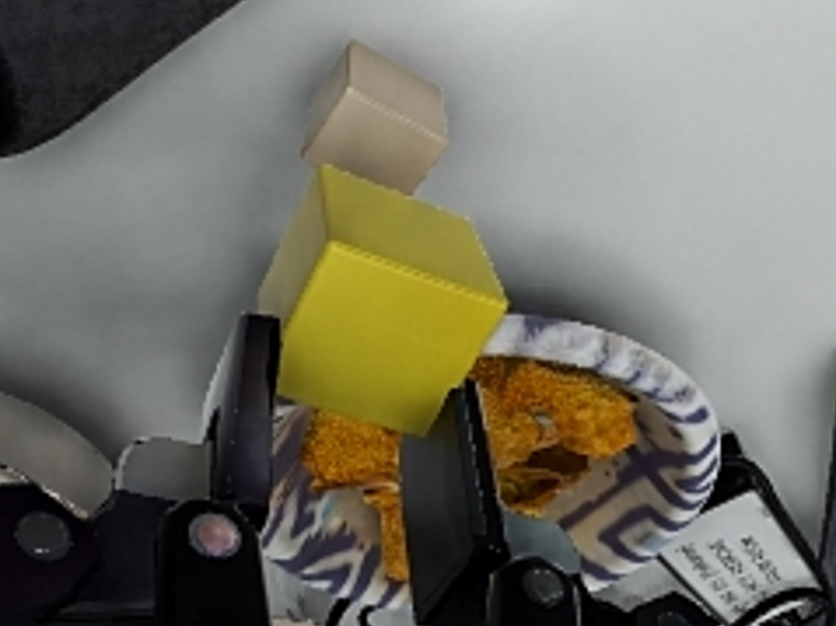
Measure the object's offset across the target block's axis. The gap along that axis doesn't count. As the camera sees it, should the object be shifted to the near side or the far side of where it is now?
the far side
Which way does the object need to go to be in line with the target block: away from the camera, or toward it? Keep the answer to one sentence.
It needs to go away from the camera.
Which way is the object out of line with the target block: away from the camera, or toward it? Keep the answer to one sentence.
It is out of line toward the camera.
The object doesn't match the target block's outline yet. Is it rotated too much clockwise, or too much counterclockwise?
It's rotated too much counterclockwise.
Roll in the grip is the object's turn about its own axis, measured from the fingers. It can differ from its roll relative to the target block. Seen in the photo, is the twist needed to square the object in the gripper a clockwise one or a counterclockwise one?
It's a counterclockwise twist.
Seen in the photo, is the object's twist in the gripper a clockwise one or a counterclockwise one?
It's a clockwise twist.
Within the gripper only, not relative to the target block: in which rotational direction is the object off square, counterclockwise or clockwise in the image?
Clockwise
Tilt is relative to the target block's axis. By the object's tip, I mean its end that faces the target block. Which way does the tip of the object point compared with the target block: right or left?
Left
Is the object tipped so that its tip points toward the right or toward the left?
Its tip points toward the left.
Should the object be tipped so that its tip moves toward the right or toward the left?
Its tip should move toward the right.
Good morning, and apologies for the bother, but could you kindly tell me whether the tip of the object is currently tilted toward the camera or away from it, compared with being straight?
Away
